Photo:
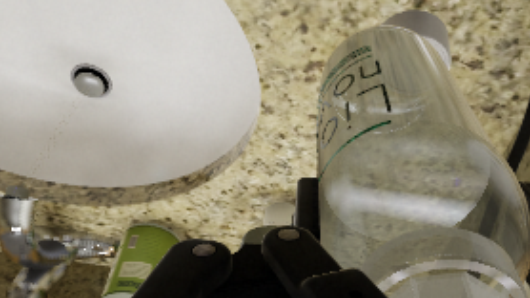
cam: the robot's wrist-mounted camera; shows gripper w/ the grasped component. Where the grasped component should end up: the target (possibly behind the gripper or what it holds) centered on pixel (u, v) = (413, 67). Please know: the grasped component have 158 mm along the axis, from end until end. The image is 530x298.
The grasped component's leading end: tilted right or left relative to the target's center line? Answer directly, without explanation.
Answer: Left
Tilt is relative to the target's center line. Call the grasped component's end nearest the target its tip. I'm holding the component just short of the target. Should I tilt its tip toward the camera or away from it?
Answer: Toward the camera.
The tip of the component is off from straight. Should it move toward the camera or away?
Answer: toward
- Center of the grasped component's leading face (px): (380, 83)
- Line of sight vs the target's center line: 35 degrees
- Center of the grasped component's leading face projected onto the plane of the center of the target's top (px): (379, 73)
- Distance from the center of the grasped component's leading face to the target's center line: 15.7 mm
